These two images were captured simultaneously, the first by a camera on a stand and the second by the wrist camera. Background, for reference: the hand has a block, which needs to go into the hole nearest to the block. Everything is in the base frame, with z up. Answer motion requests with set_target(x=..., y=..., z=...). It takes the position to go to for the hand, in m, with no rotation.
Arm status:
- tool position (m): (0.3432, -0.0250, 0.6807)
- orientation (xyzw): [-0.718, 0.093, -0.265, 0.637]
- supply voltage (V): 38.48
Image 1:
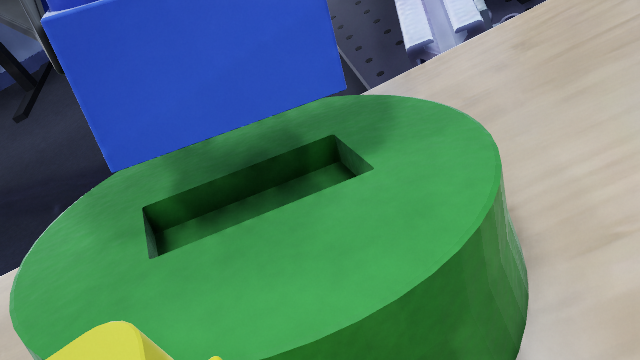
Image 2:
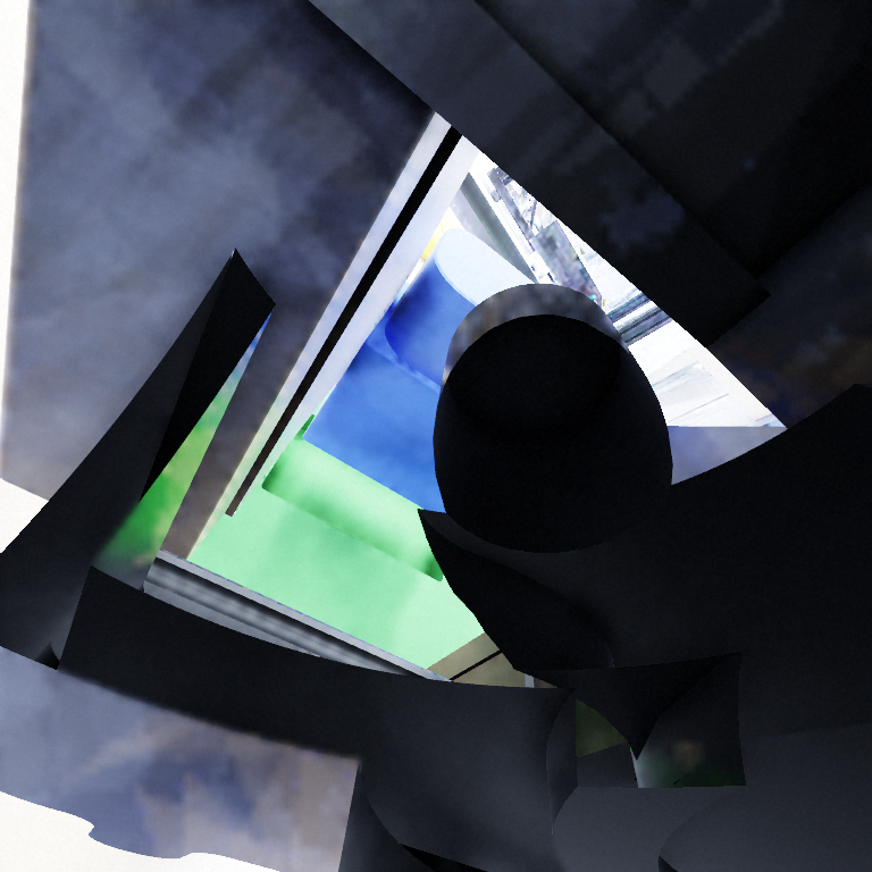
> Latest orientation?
[-0.718, 0.093, -0.265, 0.637]
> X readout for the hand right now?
0.3432
